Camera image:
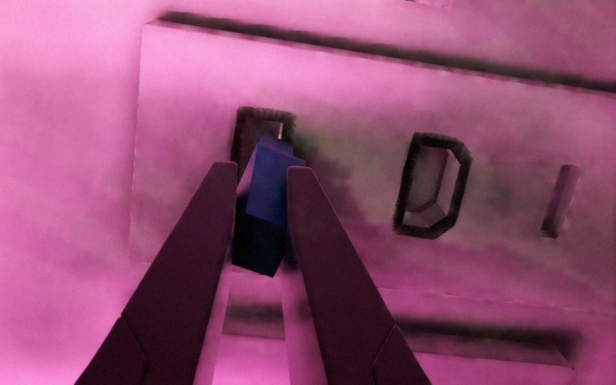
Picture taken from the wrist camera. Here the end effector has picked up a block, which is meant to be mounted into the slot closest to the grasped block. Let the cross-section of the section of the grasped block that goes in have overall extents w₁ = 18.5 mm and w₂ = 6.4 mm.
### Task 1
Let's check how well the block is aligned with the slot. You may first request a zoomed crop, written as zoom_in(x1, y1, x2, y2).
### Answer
zoom_in(180, 80, 380, 280)
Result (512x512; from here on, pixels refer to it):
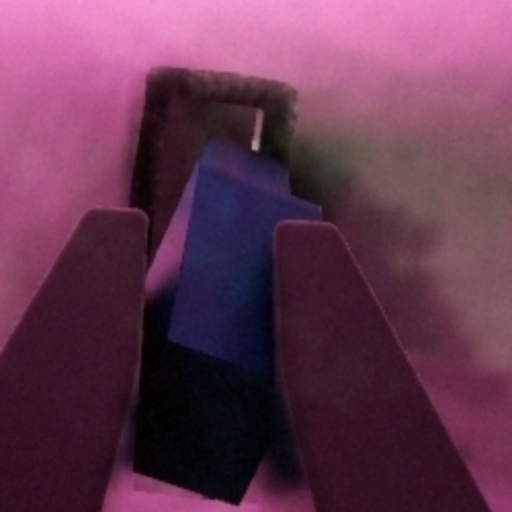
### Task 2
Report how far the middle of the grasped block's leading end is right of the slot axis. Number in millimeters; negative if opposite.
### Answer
0.2
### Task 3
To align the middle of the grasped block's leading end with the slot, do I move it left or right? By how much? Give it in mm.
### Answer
Left, 0.2 mm
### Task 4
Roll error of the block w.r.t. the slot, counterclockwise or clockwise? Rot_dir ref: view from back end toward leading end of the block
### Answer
Clockwise
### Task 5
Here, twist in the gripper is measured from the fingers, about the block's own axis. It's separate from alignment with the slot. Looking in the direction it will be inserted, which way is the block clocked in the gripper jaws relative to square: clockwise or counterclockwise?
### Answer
Clockwise
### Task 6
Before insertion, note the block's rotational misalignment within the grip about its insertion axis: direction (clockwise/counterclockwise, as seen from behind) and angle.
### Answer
Clockwise, 19°
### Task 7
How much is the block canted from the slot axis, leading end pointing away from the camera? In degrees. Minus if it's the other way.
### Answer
-6
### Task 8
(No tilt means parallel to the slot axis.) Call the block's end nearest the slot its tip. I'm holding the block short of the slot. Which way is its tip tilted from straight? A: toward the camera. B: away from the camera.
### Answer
A
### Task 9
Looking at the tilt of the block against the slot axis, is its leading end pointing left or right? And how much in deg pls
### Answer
0°
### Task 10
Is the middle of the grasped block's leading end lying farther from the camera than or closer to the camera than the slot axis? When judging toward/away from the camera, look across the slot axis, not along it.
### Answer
Farther
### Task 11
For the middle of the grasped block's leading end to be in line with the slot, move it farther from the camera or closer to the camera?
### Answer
Closer
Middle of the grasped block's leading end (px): x=202, y=248
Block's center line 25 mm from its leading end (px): x=203, y=413
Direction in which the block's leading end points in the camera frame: [-0.08, -0.44, 0.89]
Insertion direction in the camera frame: [-0.07, -0.35, 0.93]
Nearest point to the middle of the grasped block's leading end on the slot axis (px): x=201, y=226
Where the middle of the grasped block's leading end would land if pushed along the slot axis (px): x=203, y=241
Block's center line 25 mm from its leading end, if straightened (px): x=201, y=379
